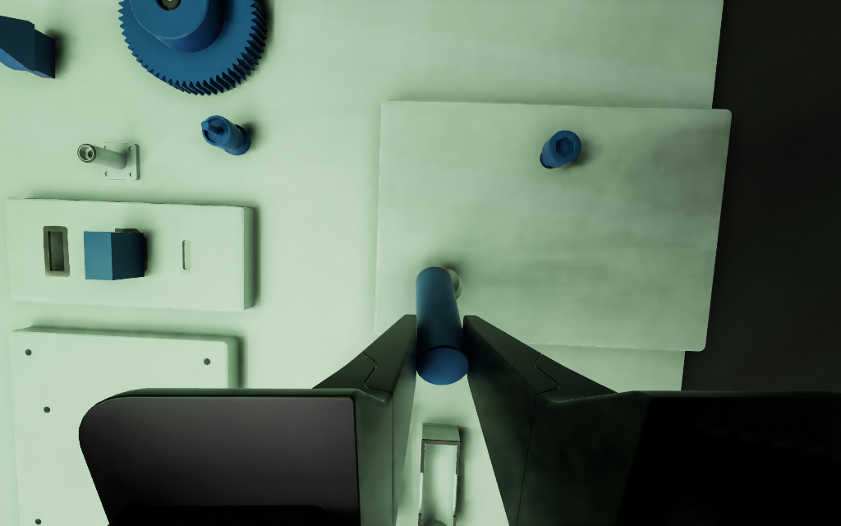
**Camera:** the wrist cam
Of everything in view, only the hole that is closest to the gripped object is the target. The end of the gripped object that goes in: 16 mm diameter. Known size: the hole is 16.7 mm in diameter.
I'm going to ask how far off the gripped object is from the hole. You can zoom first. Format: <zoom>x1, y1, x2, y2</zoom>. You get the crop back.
<zoom>320, 230, 490, 400</zoom>
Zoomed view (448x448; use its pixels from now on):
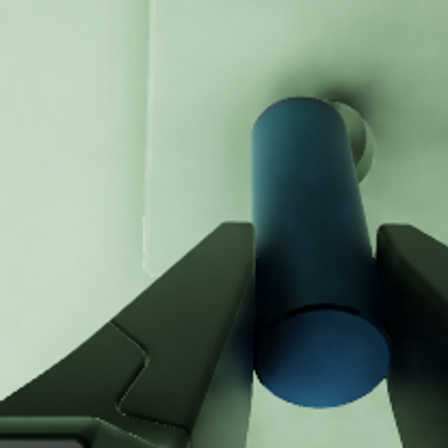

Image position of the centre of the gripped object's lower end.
(299,137)

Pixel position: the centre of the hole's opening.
(324,148)

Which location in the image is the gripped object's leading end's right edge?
(347,136)

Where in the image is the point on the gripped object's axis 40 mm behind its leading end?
(316,302)

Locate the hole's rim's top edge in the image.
(325,99)

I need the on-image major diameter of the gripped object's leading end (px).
97 px

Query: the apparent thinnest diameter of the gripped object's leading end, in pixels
83 px

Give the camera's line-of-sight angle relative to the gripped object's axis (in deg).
30.6°

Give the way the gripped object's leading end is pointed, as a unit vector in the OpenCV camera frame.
[-0.02, -0.45, 0.89]

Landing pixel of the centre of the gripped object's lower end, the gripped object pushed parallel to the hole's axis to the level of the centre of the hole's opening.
(298,133)

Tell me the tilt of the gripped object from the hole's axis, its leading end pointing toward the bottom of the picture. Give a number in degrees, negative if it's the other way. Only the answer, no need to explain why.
-22.4

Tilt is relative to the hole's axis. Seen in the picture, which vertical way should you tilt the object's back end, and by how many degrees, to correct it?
Up, 22.4°

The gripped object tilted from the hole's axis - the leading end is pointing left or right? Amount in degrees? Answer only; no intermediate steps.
Left, 2.4°

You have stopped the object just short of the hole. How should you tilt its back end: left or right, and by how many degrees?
Left, 2.4°

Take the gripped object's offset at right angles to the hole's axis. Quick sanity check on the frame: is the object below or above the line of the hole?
Above

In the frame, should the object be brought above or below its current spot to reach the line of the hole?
Below
